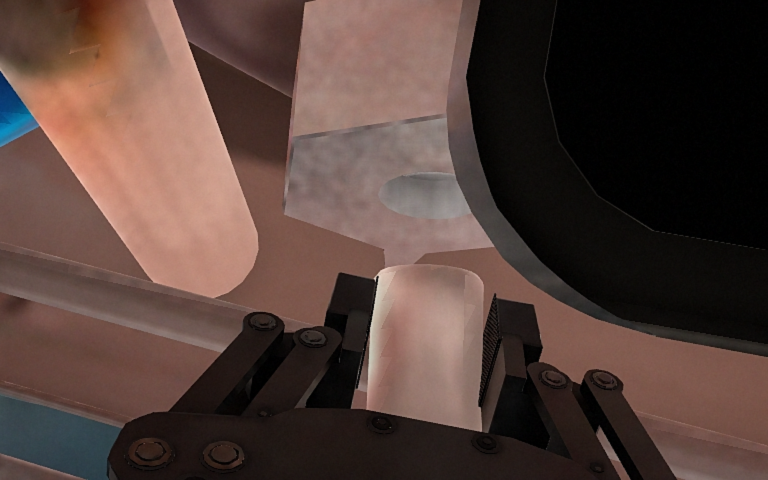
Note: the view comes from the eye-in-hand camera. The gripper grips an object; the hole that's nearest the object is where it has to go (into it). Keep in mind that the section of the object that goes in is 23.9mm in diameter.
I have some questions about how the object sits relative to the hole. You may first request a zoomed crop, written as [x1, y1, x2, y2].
[280, 100, 650, 470]
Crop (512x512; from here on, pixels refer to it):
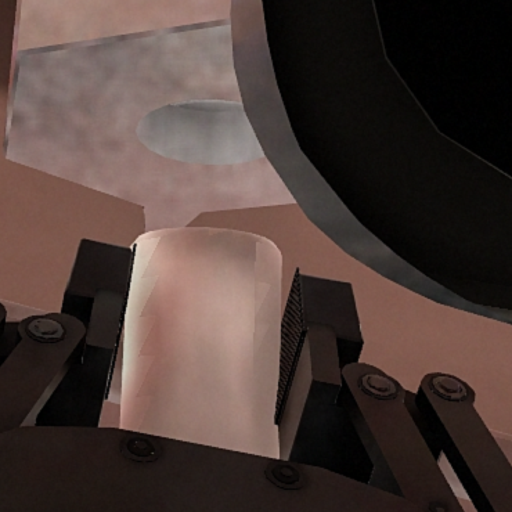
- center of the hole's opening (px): (212, 134)
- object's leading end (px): (205, 243)
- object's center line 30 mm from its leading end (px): (198, 437)
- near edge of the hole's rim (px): (213, 99)
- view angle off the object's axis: 77°
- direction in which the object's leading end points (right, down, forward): [0.05, -0.96, 0.26]
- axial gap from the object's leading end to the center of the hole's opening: 19 mm
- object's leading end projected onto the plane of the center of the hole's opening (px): (207, 134)
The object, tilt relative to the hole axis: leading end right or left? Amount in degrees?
right, 1°
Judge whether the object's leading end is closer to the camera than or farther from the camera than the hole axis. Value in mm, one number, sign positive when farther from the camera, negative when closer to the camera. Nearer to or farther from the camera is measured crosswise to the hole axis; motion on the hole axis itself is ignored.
0
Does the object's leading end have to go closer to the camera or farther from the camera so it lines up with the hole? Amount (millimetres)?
0 mm
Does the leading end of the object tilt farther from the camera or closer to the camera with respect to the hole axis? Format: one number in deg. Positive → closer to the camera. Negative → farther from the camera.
7
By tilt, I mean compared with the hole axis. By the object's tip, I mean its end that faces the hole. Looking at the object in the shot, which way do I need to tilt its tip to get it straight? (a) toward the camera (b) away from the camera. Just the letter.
b
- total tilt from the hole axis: 7°
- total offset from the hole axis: 1 mm
